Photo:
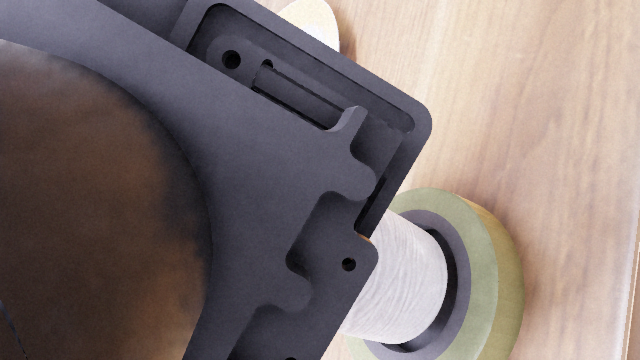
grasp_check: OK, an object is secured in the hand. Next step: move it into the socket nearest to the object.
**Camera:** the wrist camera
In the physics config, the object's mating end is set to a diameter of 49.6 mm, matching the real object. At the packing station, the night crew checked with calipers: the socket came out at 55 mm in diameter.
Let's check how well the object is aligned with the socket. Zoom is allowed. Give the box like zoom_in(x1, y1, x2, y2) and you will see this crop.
zoom_in(270, 110, 520, 360)
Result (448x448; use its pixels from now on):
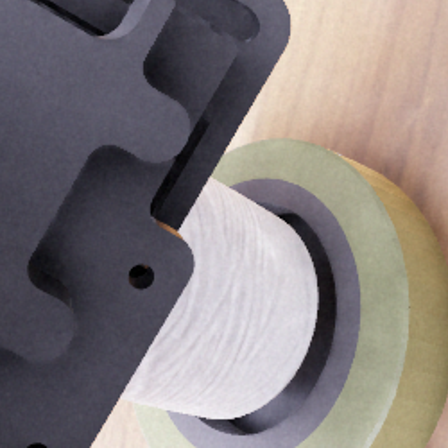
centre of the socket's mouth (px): (240, 312)
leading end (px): (236, 312)
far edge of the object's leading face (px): (171, 294)
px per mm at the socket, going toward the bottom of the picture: 4.2
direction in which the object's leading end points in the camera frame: [0.76, 0.39, 0.53]
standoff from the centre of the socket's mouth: 0.0040 m
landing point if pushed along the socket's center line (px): (248, 315)
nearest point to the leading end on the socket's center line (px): (229, 309)

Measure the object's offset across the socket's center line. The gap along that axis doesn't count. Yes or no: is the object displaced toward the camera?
Yes

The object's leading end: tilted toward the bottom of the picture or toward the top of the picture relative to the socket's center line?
down

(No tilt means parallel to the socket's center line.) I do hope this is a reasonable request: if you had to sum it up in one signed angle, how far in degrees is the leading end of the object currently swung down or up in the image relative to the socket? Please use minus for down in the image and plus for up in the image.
-5°
